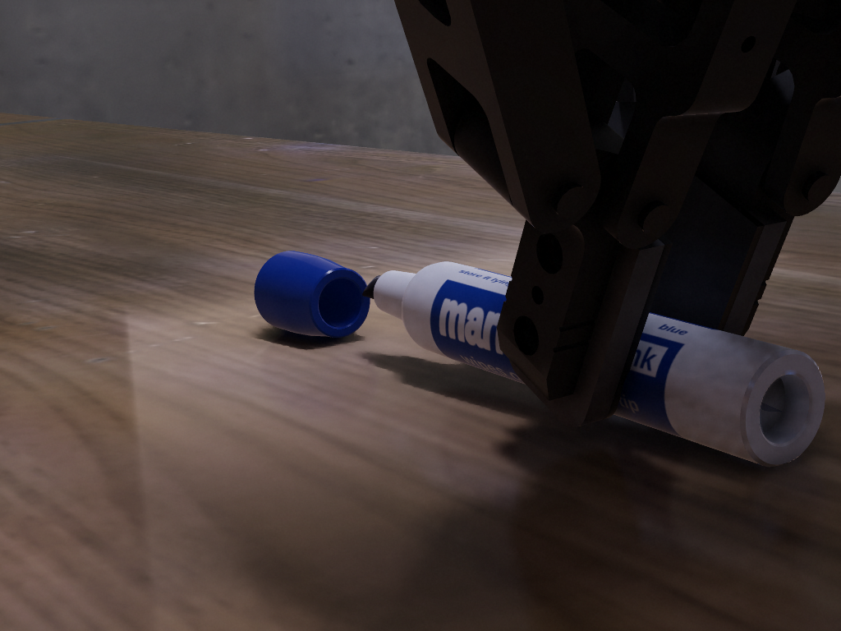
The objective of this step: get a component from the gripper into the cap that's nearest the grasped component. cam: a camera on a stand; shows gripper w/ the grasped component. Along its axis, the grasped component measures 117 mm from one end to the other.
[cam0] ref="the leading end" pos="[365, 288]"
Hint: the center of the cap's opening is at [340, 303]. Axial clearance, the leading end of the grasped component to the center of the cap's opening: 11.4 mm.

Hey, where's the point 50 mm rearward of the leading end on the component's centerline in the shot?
[510, 332]
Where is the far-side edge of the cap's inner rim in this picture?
[361, 307]
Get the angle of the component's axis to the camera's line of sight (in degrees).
34°
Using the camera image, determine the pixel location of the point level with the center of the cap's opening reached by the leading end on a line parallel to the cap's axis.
[338, 282]
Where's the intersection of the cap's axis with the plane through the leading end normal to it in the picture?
[367, 309]
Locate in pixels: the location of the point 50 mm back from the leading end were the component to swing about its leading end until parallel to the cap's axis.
[505, 320]
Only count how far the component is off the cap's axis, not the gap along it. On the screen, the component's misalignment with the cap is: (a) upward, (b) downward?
(a) upward
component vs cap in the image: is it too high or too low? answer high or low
high
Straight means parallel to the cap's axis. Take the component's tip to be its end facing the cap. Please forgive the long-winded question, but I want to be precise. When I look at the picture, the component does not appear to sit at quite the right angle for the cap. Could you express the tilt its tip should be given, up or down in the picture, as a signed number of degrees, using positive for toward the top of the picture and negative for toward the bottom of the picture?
-2°
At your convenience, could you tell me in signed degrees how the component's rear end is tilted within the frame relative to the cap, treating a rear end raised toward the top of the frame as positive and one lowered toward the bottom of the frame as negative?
-2°
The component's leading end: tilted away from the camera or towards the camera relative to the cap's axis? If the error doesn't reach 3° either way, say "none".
none
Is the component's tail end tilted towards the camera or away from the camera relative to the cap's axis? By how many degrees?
Away, 2°
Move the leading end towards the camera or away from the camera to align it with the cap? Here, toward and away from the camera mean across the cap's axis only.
Away
